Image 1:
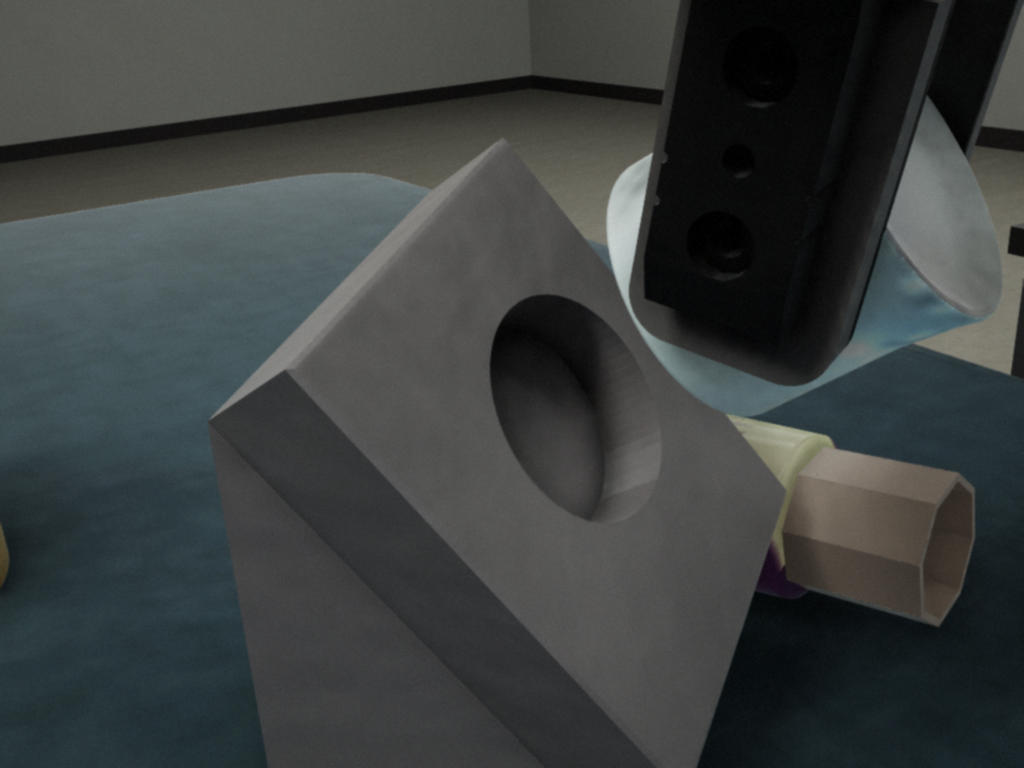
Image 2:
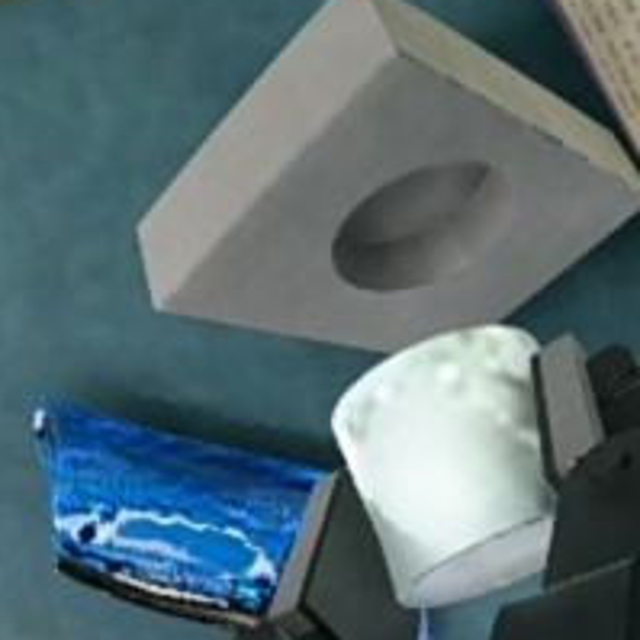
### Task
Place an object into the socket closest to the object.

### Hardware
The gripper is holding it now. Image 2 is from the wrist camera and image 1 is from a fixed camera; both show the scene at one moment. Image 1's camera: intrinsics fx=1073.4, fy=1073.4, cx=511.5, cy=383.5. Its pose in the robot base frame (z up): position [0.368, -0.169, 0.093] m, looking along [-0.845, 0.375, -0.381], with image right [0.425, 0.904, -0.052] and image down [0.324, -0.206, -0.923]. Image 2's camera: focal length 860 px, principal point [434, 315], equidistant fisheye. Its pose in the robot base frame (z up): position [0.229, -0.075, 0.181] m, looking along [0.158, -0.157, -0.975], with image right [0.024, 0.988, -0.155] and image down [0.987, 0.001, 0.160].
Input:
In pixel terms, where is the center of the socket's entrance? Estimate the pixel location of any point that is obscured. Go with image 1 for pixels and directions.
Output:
[581, 405]
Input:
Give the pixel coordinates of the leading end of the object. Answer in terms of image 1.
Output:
[700, 287]
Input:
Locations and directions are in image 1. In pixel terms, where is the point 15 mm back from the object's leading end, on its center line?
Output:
[802, 233]
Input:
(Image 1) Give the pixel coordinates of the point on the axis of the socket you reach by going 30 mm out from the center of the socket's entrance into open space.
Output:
[744, 329]
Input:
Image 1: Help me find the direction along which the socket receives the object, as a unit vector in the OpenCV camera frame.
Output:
[-0.67, 0.34, 0.66]
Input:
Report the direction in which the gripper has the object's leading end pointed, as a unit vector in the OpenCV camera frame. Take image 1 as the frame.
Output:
[-0.67, 0.36, 0.66]
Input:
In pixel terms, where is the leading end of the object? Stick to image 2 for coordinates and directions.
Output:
[436, 389]
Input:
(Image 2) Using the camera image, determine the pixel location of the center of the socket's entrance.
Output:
[426, 231]
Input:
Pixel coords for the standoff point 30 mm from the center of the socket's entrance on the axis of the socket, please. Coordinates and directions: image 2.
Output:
[490, 370]
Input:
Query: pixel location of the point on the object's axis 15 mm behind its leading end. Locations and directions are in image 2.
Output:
[472, 472]
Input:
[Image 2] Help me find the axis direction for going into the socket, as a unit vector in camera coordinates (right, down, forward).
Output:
[-0.35, -0.81, 0.47]
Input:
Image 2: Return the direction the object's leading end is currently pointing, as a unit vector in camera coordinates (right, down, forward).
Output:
[-0.36, -0.80, 0.48]
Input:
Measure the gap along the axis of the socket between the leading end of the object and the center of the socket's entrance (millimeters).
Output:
31.7
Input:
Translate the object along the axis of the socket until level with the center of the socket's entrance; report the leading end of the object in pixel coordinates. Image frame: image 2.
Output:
[372, 234]
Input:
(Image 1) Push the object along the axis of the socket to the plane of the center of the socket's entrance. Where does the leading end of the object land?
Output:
[528, 376]
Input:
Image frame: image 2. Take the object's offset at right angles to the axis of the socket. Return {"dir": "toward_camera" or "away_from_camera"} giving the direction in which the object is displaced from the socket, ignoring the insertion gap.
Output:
{"dir": "toward_camera"}
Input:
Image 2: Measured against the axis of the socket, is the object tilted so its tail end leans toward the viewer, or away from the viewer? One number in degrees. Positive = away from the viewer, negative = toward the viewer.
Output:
-1
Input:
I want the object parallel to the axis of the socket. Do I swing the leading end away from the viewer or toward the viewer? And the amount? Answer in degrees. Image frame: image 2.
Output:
1 degree toward
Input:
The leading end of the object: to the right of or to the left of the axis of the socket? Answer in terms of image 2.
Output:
left
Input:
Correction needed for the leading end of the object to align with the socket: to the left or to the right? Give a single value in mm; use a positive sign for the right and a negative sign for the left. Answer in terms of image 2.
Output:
+9.1
